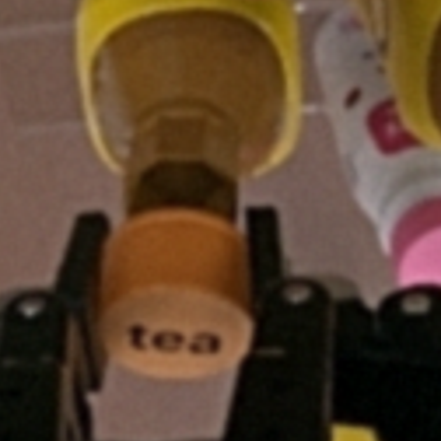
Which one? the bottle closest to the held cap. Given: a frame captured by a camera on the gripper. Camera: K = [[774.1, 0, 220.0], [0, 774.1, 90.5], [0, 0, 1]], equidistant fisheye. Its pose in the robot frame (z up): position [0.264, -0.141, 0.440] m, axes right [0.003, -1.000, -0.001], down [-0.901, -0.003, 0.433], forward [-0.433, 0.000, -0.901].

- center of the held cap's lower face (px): [178, 256]
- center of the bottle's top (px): [180, 202]
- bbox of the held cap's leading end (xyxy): [104, 204, 253, 301]
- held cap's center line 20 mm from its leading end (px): [176, 334]
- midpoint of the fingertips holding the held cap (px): [180, 254]
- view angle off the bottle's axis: 34.1 degrees
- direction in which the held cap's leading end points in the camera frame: [-0.02, -0.61, 0.80]
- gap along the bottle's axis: 7 mm
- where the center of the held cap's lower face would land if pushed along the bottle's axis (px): [179, 235]
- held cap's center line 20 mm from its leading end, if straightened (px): [173, 321]
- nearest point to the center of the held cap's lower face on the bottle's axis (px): [178, 223]
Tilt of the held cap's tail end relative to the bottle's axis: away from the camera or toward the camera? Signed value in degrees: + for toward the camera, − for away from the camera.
-11.5
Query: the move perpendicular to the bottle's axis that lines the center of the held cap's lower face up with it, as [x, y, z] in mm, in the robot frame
[8.6, -0.4, 0.0]
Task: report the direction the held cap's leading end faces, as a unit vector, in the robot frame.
[0.20, 0.02, -0.98]
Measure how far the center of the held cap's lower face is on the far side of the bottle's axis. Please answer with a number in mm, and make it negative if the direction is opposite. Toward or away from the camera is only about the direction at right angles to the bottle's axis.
+9
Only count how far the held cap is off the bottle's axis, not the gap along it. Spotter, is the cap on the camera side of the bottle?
No
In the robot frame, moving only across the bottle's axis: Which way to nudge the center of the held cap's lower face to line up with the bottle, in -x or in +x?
+x
